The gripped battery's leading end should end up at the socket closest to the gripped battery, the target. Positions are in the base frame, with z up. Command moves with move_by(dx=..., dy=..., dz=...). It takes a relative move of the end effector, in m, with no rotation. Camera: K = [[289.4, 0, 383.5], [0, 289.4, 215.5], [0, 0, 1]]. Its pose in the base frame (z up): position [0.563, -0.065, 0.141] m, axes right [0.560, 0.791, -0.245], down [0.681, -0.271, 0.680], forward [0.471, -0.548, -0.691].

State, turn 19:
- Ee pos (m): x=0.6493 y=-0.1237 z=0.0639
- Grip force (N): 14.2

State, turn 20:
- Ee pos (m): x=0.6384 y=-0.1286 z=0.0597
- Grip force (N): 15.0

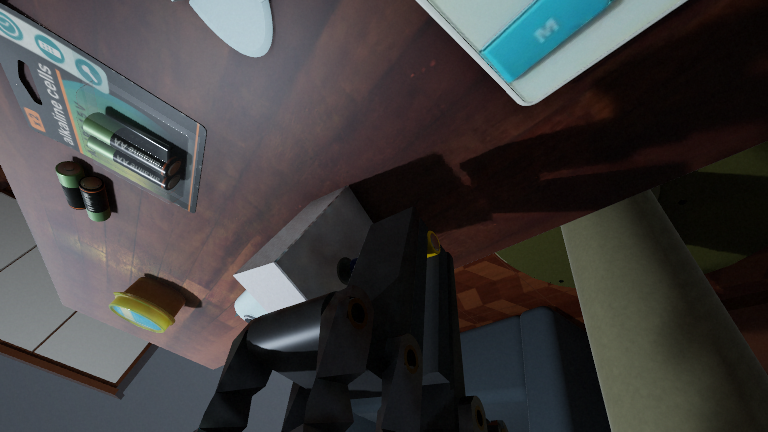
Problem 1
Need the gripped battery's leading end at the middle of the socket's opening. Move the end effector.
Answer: move_by(dx=0.0015, dy=-0.0069, dz=-0.0017)

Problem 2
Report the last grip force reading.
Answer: 15.0 N

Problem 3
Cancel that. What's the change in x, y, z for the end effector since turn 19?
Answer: x=-0.0109 y=-0.0049 z=-0.0042

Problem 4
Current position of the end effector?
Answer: x=0.6384 y=-0.1286 z=0.0597
